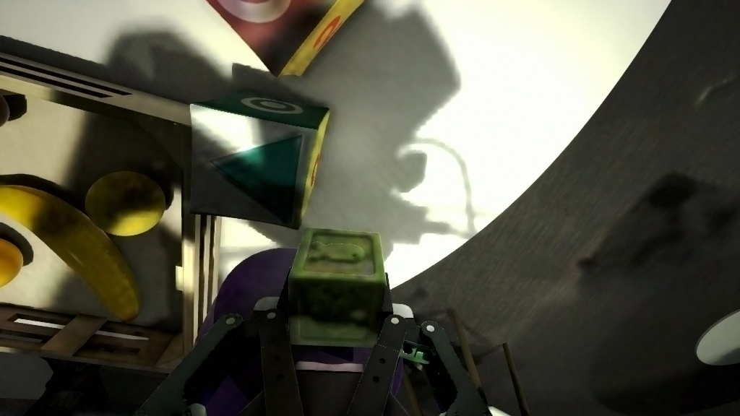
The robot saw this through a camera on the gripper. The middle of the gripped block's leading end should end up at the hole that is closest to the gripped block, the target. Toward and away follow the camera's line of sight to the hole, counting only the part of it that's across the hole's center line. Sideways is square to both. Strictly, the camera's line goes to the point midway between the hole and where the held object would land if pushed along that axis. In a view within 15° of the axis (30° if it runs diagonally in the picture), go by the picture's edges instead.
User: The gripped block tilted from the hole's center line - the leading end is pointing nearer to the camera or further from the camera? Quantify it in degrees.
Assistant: 10° further
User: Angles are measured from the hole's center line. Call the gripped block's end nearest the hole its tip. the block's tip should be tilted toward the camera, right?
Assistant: yes
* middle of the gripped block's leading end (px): [336, 313]
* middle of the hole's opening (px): [322, 316]
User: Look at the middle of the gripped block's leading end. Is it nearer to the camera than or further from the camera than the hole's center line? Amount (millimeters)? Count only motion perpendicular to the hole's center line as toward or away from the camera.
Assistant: 4.4 mm nearer
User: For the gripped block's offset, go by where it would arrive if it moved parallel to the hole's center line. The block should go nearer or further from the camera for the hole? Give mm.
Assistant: Further, 4.4 mm.
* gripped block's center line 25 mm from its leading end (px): [338, 286]
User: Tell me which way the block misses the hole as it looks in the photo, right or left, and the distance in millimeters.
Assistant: Right, 6.6 millimeters
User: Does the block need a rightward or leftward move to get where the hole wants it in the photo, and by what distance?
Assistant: Leftward, 6.6 mm
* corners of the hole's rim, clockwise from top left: [296, 277], [354, 302], [353, 362], [278, 336]
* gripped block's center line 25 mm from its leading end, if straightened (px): [353, 290]
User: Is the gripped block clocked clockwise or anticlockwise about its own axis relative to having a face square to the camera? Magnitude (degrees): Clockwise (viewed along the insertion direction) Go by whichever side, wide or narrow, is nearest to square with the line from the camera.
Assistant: 1° clockwise
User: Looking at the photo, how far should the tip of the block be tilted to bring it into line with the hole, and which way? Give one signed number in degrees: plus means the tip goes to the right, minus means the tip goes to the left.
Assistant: -23°
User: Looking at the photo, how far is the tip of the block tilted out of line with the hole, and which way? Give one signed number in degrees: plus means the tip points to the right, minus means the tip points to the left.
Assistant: 23°
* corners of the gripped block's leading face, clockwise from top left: [304, 285], [371, 288], [375, 349], [289, 345]
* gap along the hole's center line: 14.8 mm
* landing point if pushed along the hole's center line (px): [326, 326]
